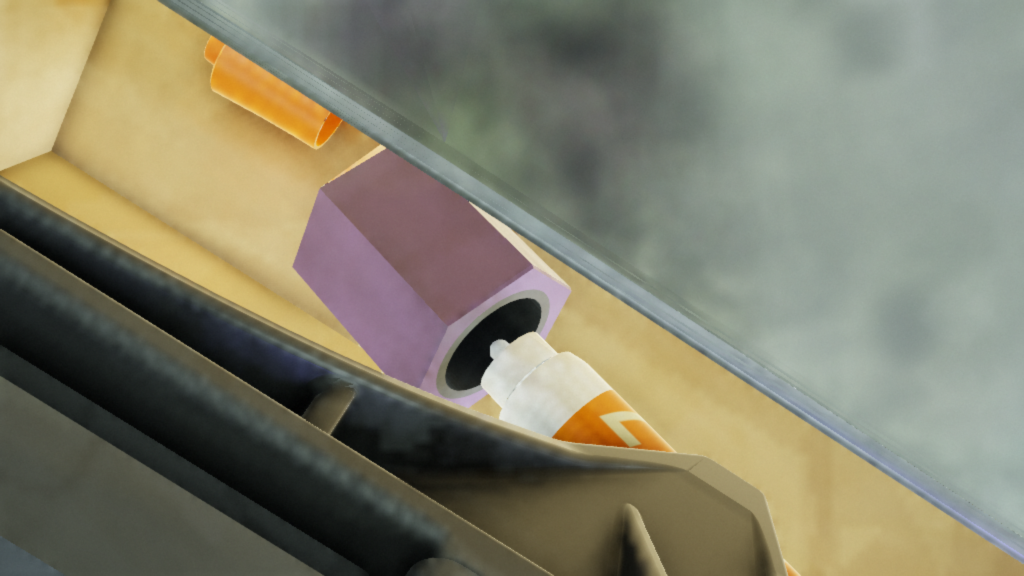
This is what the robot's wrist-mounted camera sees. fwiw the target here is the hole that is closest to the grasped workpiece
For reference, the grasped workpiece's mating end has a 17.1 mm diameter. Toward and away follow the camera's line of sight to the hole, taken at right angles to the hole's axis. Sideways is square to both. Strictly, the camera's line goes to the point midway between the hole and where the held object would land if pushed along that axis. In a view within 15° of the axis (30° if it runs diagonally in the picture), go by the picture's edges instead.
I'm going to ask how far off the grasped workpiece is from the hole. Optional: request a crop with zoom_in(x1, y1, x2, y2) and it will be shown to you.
zoom_in(400, 230, 640, 470)
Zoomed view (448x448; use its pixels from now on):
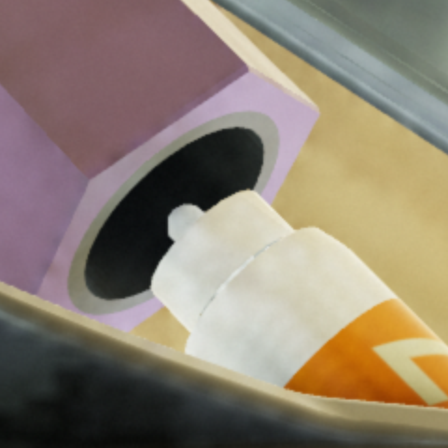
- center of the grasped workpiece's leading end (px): [174, 211]
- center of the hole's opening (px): [176, 215]
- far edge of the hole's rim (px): [207, 248]
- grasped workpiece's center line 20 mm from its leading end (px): [330, 371]
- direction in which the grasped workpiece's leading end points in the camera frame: [-0.67, -0.66, 0.34]
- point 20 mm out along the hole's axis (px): [321, 368]
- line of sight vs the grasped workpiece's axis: 71.2°
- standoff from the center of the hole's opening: 2 mm
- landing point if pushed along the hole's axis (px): [160, 196]
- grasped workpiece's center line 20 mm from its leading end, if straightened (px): [323, 369]
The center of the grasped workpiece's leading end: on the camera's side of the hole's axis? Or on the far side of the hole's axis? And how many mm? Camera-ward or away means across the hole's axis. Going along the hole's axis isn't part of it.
camera's side, 5 mm
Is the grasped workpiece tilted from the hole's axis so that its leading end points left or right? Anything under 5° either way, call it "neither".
neither
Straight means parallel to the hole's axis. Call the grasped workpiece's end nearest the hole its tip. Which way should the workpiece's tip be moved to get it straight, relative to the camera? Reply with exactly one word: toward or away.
away
